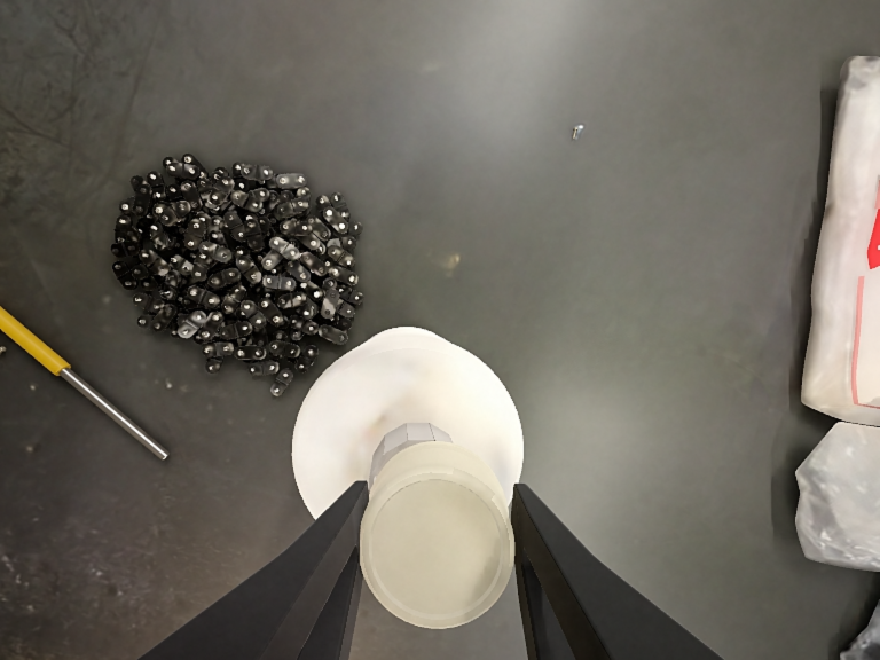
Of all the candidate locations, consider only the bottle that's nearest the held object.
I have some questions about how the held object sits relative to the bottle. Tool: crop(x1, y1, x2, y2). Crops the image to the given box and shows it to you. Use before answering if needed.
crop(310, 360, 560, 610)
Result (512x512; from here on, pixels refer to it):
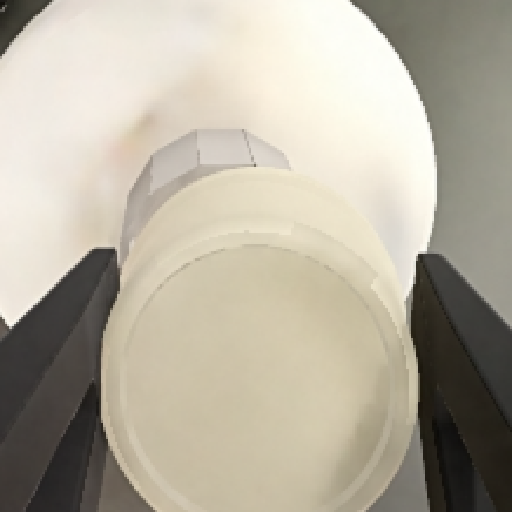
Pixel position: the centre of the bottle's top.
[224, 266]
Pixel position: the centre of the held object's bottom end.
[260, 306]
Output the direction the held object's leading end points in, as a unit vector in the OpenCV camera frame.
[0.01, 0.09, 1.00]
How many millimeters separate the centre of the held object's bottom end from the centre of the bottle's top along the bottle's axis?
8.3 mm
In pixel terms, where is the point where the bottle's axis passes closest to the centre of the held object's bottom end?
[227, 291]
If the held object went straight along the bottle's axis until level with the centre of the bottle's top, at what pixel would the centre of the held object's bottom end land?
[255, 280]
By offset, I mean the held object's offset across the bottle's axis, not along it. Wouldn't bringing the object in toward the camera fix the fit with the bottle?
Yes
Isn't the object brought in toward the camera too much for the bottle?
No
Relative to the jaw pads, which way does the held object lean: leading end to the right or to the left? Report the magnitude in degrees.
0°
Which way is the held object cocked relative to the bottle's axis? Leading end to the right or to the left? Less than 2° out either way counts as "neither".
right
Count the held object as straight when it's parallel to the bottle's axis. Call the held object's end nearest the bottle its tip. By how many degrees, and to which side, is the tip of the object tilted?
6° to the right
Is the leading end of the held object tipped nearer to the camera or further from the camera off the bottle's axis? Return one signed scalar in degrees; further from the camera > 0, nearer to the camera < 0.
8
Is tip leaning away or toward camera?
away
